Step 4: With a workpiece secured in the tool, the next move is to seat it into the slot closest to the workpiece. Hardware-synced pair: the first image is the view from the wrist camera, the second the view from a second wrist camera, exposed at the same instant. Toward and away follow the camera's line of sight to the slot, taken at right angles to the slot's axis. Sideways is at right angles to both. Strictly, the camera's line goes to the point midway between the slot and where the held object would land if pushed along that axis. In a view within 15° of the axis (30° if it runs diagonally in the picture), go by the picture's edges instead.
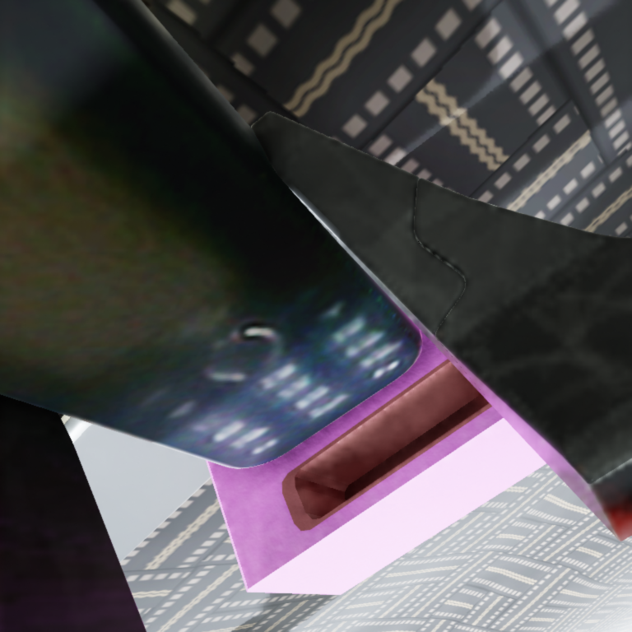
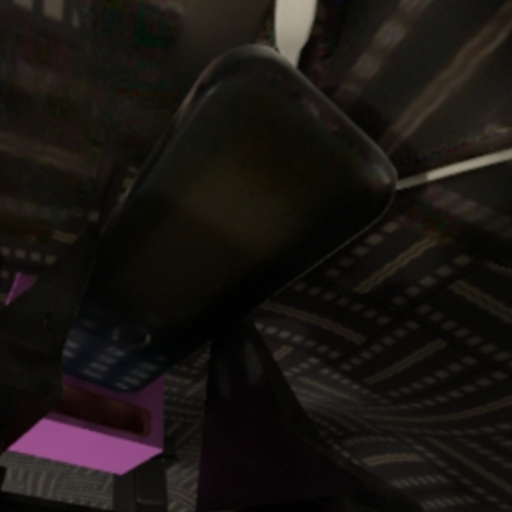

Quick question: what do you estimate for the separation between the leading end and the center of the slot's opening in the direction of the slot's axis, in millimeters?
4
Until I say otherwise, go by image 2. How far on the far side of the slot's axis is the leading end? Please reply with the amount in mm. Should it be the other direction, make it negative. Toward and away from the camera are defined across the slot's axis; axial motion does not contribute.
+10
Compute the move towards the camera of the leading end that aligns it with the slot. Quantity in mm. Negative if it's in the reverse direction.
+10
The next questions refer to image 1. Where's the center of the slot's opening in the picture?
(392,435)
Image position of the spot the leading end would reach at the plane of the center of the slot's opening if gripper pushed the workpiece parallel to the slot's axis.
(340,403)
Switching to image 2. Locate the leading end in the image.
(82,370)
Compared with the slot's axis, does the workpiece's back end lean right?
Yes
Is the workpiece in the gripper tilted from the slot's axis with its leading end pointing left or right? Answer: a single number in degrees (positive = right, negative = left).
-4
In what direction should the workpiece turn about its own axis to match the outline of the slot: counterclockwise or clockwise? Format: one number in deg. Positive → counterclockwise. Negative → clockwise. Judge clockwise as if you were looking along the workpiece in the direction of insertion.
+1
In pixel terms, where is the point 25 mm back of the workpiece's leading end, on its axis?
(106,347)
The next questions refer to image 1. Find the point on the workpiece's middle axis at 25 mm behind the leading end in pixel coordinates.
(283,368)
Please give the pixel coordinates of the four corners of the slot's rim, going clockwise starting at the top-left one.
(290,475), (477,341), (511,387), (310,524)
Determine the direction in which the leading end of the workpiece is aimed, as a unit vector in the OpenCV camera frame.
[0.46, 0.39, 0.80]
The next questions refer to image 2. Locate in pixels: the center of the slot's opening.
(90,406)
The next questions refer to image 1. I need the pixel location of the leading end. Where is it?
(333,399)
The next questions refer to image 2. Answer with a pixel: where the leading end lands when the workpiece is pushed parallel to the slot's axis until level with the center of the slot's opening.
(80,374)
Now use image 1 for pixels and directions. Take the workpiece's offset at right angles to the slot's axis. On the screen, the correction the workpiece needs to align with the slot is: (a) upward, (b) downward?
(b) downward
